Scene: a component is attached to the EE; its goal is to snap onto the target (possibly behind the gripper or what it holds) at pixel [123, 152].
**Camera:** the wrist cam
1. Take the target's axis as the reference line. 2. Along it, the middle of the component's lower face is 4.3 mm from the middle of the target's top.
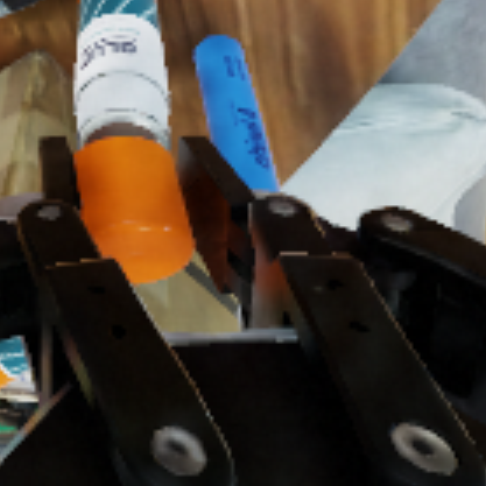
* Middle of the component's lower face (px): (119, 169)
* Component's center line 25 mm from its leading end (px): (133, 257)
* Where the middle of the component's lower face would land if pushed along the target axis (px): (118, 157)
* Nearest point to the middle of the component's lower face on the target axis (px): (124, 163)
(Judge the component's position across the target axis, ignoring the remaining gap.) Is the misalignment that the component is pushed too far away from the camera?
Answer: Yes
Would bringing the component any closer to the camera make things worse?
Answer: No
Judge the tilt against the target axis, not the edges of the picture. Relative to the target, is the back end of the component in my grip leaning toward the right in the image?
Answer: Yes
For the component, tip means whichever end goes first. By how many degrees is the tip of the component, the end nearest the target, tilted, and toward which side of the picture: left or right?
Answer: 6.7° to the left
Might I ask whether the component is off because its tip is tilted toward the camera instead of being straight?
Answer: Yes
